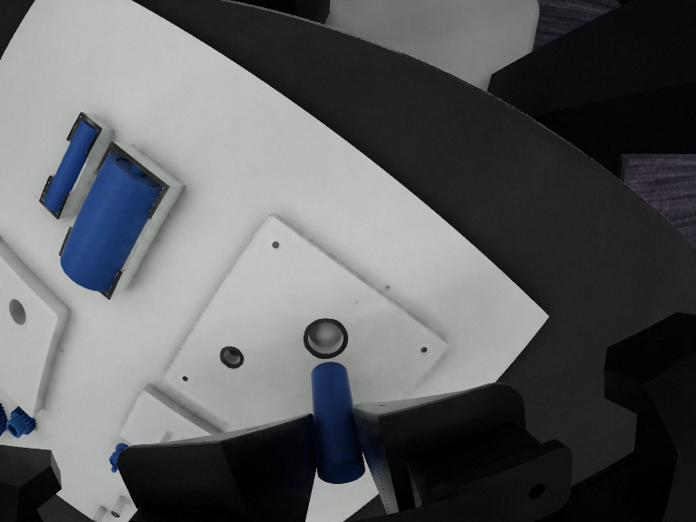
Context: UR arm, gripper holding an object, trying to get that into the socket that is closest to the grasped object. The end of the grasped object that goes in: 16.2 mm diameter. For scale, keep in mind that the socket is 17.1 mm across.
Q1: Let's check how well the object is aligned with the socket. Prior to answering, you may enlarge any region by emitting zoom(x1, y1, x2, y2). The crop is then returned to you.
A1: zoom(240, 270, 460, 490)
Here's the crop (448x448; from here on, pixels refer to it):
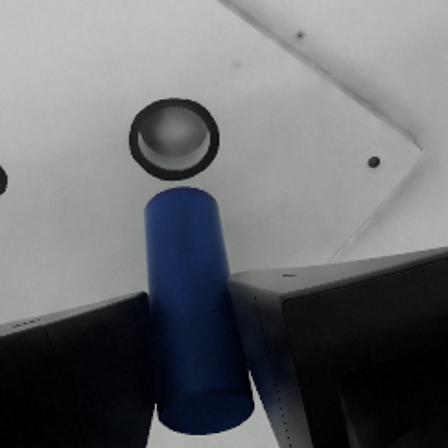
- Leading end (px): (181, 212)
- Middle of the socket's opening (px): (174, 139)
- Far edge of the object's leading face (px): (181, 238)
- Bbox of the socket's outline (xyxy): [138, 106, 209, 171]
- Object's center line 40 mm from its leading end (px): (201, 368)
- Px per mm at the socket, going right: 4.2
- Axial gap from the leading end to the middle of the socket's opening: 24.1 mm
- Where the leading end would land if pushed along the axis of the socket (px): (179, 161)
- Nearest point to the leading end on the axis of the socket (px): (175, 188)
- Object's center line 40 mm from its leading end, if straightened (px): (186, 333)
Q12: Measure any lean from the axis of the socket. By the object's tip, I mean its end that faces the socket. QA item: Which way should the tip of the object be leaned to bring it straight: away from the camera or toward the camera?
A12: The tip should be leaned 14° away from the camera.
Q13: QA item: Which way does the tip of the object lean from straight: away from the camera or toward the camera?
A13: The tip leans 14° toward the camera.
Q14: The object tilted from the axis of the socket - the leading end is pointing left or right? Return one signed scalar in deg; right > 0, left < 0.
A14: -3
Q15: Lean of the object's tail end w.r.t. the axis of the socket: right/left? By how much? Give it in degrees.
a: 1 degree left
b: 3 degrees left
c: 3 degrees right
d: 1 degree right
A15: c
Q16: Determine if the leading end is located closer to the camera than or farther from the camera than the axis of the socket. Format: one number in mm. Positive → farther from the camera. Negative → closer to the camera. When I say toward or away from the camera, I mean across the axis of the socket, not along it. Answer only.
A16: 6.1
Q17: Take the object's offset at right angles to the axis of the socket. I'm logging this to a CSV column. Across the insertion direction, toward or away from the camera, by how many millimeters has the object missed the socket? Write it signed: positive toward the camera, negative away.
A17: -6.1
